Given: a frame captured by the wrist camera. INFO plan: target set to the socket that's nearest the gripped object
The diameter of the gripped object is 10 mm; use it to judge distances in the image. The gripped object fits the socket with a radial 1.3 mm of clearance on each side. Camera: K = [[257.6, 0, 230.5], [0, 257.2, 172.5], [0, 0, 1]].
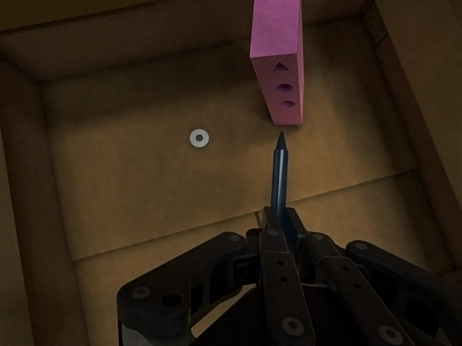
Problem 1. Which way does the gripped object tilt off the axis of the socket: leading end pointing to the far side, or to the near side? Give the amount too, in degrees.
0°
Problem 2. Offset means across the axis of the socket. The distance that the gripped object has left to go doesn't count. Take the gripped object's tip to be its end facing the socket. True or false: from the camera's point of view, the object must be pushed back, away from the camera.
False
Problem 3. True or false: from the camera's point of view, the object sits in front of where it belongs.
False
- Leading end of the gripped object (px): x=282, y=131
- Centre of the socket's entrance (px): x=284, y=88
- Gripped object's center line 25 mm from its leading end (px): x=280, y=166
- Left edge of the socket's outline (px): x=275, y=88
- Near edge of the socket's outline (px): x=284, y=83
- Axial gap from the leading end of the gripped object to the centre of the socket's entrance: 29.9 mm
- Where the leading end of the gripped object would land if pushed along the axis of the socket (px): x=284, y=91
